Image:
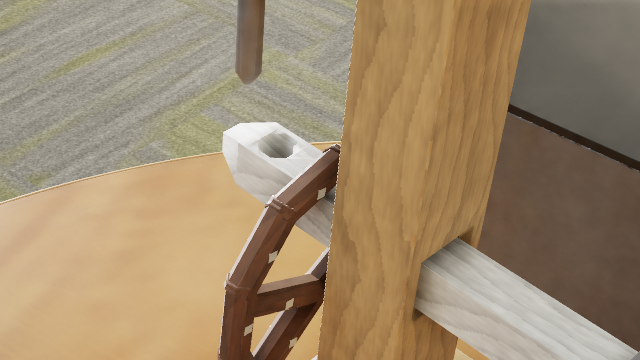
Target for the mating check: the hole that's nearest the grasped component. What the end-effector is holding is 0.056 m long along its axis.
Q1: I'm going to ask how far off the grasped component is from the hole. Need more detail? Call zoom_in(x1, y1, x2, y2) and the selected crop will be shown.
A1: zoom_in(150, 0, 370, 220)
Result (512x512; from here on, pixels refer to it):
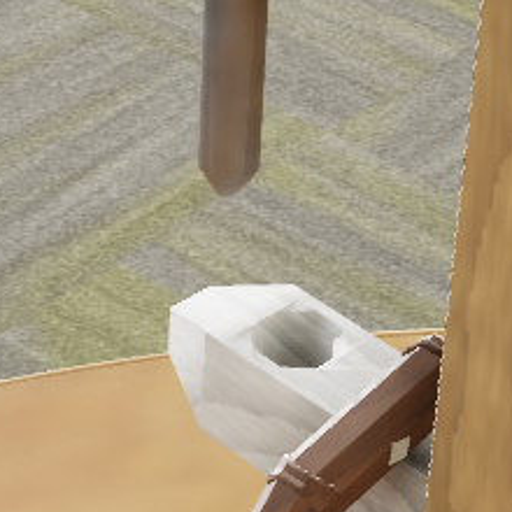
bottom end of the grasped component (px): [227, 191]
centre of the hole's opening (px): [298, 339]
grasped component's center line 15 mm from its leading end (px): [233, 67]
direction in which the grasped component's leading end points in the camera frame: [-0.08, 0.73, 0.68]
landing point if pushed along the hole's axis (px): [222, 312]
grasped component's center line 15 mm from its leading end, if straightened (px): [234, 60]
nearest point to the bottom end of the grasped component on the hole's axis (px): [307, 217]
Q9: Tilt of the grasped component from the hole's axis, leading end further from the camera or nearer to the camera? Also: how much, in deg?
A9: 4° further
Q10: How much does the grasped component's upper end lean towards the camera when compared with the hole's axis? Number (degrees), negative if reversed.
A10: 4
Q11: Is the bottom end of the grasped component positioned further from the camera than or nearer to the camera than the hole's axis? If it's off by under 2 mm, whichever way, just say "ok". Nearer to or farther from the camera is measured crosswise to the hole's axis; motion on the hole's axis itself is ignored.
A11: further
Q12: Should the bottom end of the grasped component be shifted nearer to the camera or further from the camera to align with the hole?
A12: nearer
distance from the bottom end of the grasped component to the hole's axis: 8.8 mm
